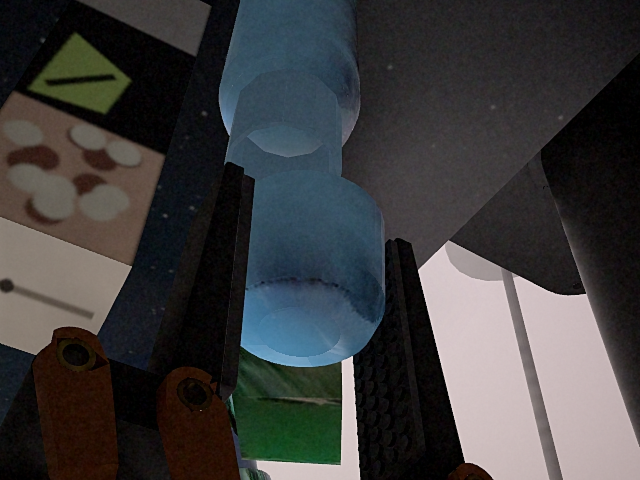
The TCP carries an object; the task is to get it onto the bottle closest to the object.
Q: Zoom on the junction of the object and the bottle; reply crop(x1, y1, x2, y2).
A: crop(140, 70, 490, 420)
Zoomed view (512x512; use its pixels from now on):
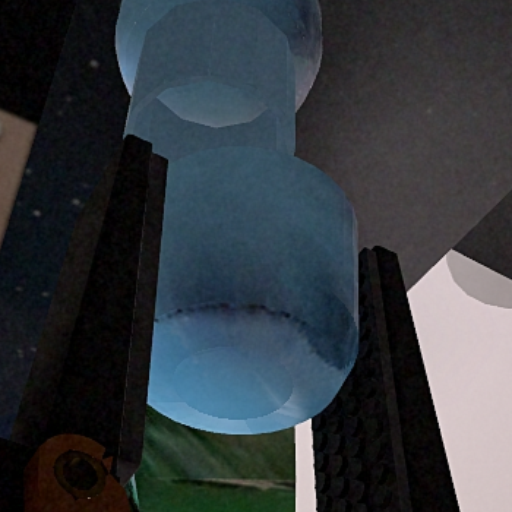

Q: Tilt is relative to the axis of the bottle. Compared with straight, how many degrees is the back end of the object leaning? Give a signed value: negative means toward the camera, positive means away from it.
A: +5.2°

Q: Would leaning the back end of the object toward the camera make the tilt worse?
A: No

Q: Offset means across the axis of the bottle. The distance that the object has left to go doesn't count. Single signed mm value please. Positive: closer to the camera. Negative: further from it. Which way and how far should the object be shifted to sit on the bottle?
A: -2.3

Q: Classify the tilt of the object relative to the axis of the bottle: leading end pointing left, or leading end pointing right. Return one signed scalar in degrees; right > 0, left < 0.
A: 0.8

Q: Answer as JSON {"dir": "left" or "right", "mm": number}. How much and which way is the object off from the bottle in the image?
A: {"dir": "right", "mm": 7.6}

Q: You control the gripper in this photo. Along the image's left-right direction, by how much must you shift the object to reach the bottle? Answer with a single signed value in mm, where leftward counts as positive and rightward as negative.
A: +7.6 mm
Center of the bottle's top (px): (208,148)
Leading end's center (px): (244,232)
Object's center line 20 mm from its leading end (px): (238,321)
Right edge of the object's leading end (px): (357,241)
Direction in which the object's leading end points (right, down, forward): [0.04, -0.72, 0.69]
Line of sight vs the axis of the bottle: 35.9 deg
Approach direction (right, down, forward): [0.02, -0.65, 0.76]
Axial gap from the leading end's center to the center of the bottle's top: 26.5 mm
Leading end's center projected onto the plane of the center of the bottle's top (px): (249,142)
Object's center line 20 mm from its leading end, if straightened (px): (240,313)
